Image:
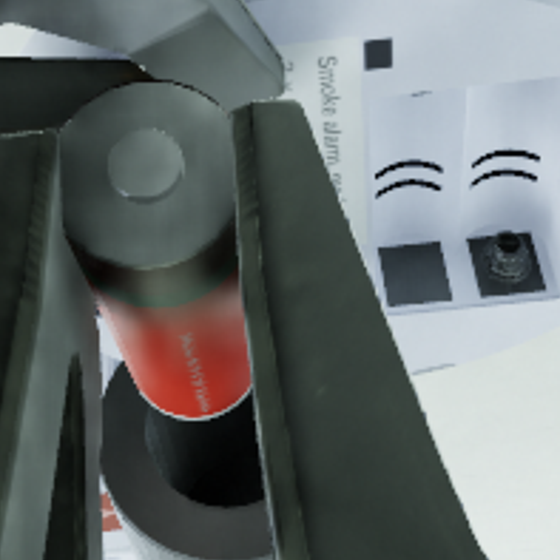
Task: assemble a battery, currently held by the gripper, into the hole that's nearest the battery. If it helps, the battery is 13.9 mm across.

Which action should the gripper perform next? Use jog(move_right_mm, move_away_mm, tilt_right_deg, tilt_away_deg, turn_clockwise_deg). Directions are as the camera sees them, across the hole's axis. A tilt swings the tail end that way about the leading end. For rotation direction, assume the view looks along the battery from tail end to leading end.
jog(1.8, -4.5, 0, 14, 0)
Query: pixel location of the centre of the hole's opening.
(228, 423)
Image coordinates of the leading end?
(195, 352)
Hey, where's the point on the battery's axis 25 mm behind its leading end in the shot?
(175, 278)
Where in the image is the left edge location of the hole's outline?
(146, 442)
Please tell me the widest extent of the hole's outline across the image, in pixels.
168
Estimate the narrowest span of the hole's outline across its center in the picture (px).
159
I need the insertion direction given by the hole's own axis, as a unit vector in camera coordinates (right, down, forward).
[0.13, 0.67, 0.73]
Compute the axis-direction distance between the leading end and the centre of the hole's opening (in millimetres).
8
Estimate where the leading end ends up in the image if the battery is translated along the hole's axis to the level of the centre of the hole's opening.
(203, 388)
